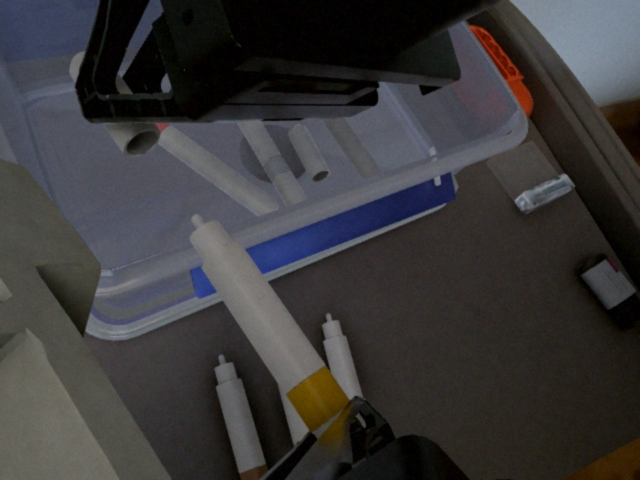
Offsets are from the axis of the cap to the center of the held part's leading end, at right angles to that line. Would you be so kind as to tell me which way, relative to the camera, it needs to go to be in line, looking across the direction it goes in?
Away from the camera
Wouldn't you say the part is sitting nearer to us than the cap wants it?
Yes
